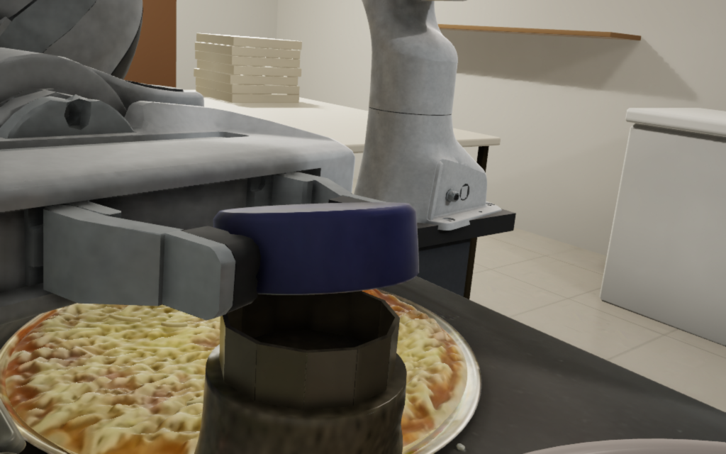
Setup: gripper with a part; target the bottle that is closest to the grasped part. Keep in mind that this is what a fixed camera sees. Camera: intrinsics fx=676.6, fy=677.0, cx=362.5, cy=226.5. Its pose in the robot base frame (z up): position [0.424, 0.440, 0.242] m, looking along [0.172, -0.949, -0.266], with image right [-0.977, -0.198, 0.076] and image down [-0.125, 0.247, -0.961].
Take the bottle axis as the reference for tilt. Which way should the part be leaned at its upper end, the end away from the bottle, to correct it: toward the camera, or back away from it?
Toward the camera

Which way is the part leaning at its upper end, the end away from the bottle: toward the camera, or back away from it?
Back away from it

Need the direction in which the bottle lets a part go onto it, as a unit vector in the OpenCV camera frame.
[-0.08, 0.96, 0.27]

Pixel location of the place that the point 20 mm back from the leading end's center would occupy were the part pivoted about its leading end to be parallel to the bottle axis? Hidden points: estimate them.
[322, 209]

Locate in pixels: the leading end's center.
[318, 277]

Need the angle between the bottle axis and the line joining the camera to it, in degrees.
67.1°

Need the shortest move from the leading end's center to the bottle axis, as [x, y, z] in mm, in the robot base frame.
[0.9, 2.1, 0.0]

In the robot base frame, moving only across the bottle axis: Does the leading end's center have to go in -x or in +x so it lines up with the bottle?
+x

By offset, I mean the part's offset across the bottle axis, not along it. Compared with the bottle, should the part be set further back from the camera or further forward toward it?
Further forward

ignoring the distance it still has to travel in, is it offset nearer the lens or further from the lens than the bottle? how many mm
further from the lens, 2 mm

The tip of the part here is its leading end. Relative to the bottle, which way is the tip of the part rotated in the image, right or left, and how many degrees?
Right, 5.8 degrees

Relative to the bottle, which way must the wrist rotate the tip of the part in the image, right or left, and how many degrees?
Left, 5.8 degrees

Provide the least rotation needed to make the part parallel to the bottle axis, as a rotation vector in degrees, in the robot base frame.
[-10, -8, 0]

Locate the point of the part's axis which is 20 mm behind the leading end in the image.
[315, 207]

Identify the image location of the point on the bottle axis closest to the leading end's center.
[313, 279]

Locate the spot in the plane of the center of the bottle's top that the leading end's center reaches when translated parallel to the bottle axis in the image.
[316, 310]

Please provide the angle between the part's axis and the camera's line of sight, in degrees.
81.6°

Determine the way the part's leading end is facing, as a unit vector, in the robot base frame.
[-0.15, 0.17, -0.97]

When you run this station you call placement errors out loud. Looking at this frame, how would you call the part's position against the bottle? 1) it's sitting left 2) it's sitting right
2

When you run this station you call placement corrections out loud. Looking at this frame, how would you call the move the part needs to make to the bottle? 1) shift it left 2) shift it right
1

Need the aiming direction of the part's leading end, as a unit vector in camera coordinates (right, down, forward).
[0.03, 1.00, 0.07]
